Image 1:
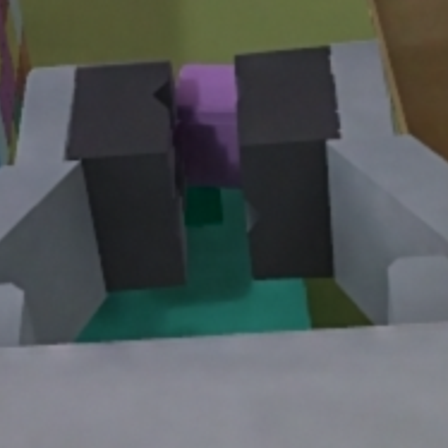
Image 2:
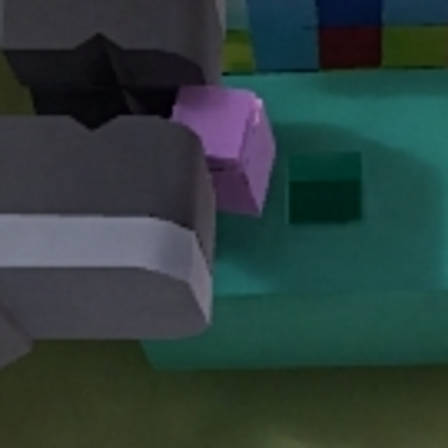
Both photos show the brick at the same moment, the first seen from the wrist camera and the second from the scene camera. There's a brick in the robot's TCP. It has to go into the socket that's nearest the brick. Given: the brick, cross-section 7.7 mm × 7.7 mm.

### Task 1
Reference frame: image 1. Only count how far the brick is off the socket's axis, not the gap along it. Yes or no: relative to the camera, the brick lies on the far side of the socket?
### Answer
No
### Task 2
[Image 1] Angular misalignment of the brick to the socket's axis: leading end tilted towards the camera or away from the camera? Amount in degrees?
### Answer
4 degrees away
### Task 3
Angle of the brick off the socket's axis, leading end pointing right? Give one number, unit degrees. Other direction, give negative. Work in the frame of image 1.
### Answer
0
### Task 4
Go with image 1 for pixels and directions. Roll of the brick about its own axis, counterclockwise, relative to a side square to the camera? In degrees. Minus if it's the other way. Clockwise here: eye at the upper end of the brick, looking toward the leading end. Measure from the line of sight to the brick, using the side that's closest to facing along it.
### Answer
-13
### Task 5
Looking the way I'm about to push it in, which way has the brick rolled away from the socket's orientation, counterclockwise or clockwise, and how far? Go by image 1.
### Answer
Clockwise, 12°.
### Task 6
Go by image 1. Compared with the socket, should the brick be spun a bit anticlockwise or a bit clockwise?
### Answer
anticlockwise
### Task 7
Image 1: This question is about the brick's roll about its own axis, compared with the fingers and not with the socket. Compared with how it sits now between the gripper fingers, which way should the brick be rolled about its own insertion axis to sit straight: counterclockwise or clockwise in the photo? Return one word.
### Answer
counterclockwise
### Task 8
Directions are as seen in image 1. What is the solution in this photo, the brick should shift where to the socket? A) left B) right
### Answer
A
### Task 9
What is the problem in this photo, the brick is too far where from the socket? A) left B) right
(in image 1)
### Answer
B
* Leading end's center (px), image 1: (220, 164)
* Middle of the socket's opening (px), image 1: (186, 204)
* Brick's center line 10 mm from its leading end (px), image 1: (212, 95)
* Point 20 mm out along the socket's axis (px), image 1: (168, 69)
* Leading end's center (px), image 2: (231, 176)
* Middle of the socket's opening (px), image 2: (323, 187)
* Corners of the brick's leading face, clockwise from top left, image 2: (202, 137), (276, 147), (260, 217), (185, 206)
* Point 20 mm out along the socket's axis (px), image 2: (317, 95)
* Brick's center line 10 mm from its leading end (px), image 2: (212, 128)
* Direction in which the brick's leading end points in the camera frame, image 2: [0.12, 0.25, 0.96]
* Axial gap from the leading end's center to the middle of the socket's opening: 1.3 cm
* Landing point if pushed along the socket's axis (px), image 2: (242, 229)
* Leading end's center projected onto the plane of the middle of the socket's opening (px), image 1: (230, 250)
